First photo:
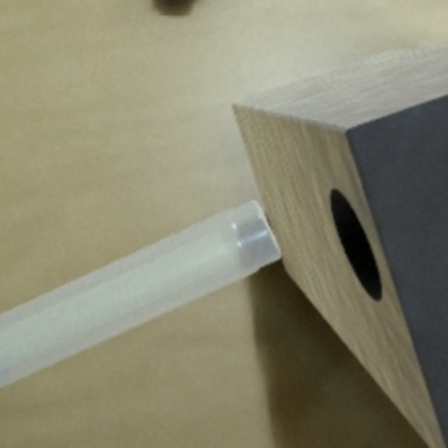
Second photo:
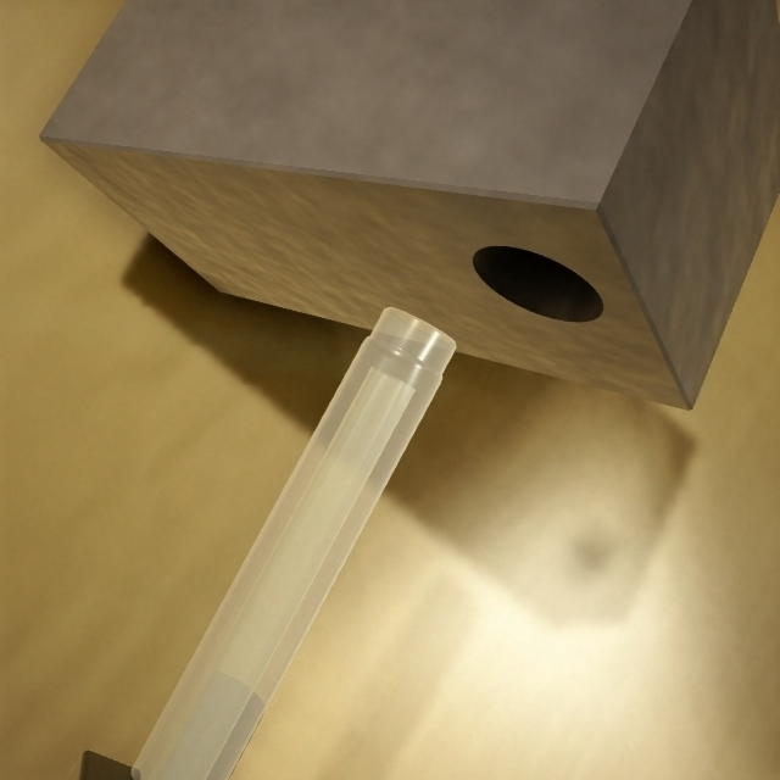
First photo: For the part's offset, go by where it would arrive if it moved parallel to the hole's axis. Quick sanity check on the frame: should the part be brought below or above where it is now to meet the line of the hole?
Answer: Below

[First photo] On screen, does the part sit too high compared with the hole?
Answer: Yes

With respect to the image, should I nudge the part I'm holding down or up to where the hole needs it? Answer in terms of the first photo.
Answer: down

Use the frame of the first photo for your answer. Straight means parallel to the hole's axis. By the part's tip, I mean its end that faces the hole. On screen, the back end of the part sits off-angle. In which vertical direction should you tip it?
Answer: Up

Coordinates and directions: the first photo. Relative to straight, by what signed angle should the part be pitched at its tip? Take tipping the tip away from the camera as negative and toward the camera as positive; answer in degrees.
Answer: -10°

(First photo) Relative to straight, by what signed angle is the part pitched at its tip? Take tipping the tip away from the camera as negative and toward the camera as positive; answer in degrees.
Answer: +10°

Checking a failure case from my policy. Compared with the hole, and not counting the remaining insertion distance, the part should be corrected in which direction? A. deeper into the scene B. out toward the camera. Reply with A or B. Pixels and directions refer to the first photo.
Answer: B

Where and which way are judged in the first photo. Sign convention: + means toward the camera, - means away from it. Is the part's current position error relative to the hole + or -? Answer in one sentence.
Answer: The error is -.
